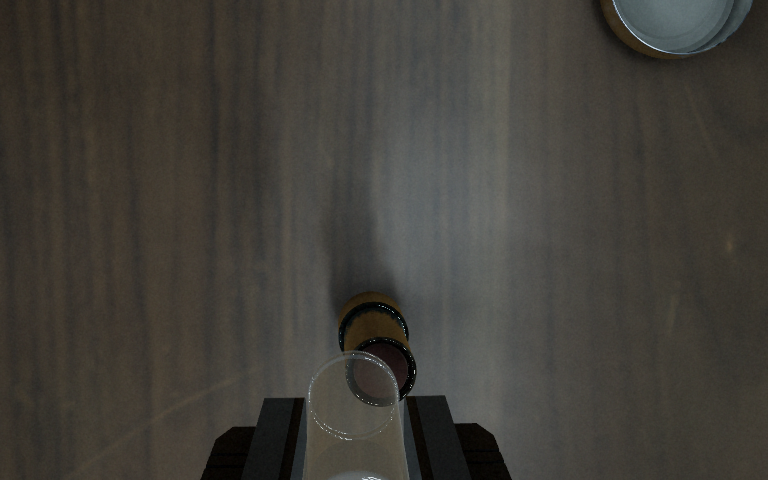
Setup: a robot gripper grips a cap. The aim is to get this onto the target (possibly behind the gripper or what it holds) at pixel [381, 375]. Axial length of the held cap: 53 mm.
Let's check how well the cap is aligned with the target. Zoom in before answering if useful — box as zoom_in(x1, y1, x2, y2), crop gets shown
zoom_in(300, 320, 440, 460)
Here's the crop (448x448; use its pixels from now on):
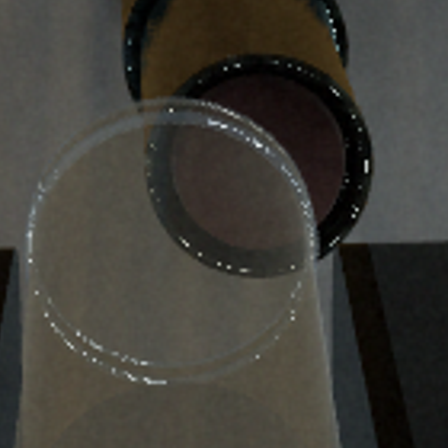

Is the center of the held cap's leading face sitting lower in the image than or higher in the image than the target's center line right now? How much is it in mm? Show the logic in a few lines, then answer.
Leading end at [170, 233], target at [261, 177]
Gap along the axis ≈ 4.7 mm
Pushed straight on, it lands at [169, 214]
Its miss has a component of 35.8 px down in the image
Scale that way ≈ 15.24 px/mm
Offset = 35.8 / 15.24 = 2.3 mm
Final answer: Lower, 2.3 mm

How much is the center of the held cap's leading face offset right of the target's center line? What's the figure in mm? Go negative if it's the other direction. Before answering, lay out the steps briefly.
Leading end at [170, 233], target at [261, 177]
Gap along the axis ≈ 4.7 mm
Pushed straight on, it lands at [169, 214]
Its miss has a component of 92.5 px left
Scale that way ≈ 15.49 px/mm
Offset = 92.5 / 15.49 = 6.0 mm
Final answer: -6.0

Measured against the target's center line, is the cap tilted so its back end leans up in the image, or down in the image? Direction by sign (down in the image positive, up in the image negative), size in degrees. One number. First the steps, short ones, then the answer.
Leading end at [170, 233]
20 mm back along its center line: [174, 365]
If it were straight, that would be at [177, 321]
The difference has a component of 44.2 px down in the image
At about 17.41 px/mm, that's 44.2 / 17.41 = 2.5 mm
Its back end leans asin(2.5 / 20) = 7° that way, so its leading end points up in the image
Final answer: 7

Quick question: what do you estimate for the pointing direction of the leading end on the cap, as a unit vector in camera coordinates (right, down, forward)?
[-0.04, -0.21, 0.98]

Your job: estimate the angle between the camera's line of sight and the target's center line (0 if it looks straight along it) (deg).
13°
